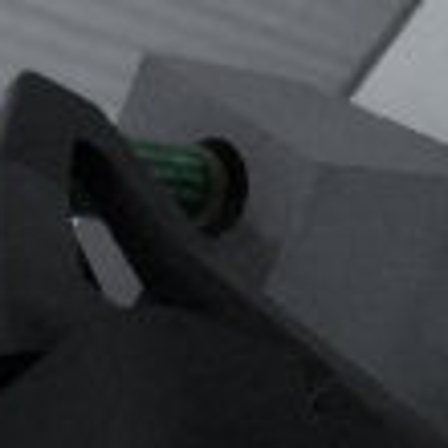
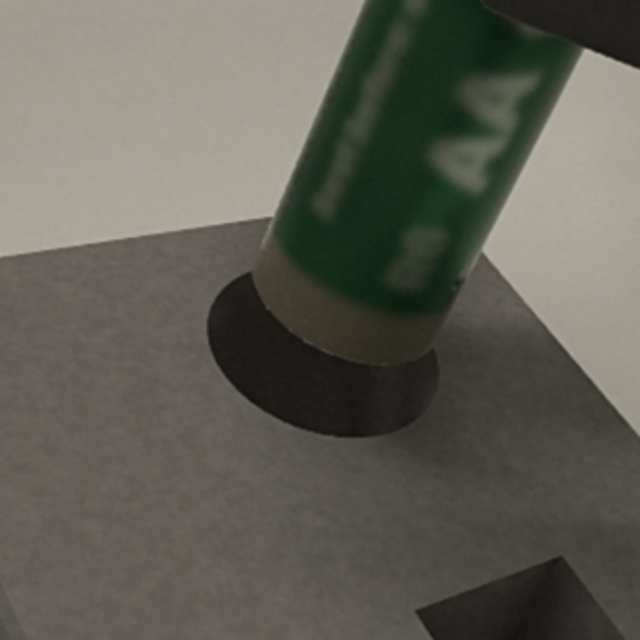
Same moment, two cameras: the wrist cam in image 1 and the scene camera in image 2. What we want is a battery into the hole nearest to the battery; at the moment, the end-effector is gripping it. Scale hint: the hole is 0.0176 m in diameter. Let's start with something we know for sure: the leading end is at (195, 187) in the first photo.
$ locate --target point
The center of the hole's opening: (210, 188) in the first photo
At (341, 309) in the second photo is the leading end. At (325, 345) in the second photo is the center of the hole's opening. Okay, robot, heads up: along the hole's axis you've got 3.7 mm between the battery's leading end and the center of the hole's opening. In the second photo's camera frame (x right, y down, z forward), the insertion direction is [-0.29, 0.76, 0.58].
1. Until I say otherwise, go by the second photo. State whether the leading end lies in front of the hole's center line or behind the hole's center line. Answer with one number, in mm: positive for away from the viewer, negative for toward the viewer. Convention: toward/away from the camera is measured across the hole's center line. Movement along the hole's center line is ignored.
0.1
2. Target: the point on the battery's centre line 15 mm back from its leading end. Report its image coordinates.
(422, 133)
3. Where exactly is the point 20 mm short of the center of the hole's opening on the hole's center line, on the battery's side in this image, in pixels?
(409, 128)
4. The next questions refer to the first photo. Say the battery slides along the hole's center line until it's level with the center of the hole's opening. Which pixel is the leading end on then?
(211, 188)
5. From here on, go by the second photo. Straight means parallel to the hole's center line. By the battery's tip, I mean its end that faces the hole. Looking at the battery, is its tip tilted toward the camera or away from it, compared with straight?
toward
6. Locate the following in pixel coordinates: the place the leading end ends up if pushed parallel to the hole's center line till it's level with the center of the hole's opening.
(327, 345)
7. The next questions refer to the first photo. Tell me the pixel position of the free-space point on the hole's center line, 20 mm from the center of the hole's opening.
(119, 178)
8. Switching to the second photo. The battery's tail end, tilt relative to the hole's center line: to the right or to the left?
right
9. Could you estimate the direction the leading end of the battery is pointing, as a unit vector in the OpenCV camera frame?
[-0.37, 0.81, 0.44]
